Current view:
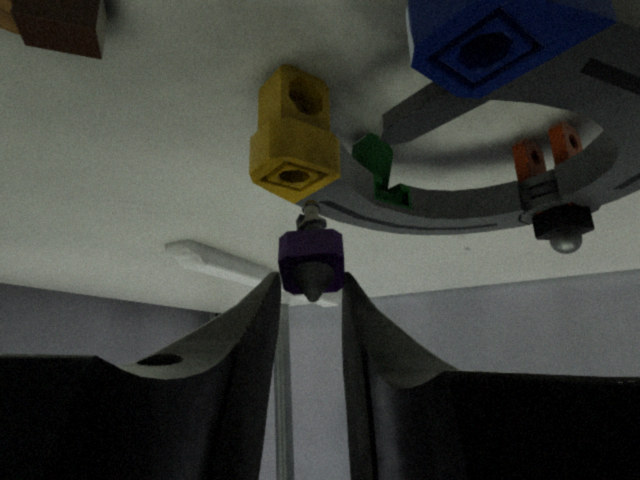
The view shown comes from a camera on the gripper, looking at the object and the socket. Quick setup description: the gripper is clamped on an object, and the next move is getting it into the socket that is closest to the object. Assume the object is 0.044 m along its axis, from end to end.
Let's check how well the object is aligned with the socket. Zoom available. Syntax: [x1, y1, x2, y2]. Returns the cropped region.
[270, 130, 440, 300]
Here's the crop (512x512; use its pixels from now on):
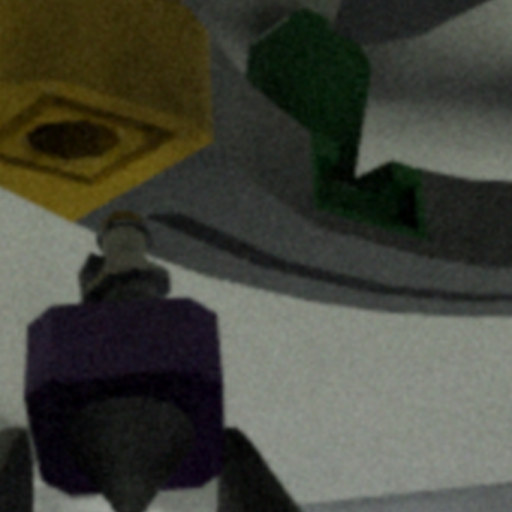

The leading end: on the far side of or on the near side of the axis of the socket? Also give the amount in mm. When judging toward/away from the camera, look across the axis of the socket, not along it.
near side, 0.6 mm

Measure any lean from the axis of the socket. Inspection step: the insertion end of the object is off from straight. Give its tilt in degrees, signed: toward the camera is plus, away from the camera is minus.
-25°

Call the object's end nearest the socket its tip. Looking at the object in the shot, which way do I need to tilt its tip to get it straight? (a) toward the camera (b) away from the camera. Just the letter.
a

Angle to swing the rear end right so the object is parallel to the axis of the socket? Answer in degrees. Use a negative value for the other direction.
0

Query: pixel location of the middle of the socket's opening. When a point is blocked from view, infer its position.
(73, 144)

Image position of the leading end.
(123, 224)

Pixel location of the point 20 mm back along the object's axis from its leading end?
(126, 341)

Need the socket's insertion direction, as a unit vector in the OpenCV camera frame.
[-0.02, -0.96, 0.29]

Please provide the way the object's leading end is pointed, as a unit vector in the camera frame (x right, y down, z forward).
[-0.03, -0.74, 0.67]

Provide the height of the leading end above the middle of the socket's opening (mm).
11.5 mm

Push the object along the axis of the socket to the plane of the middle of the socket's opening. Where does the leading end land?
(122, 142)
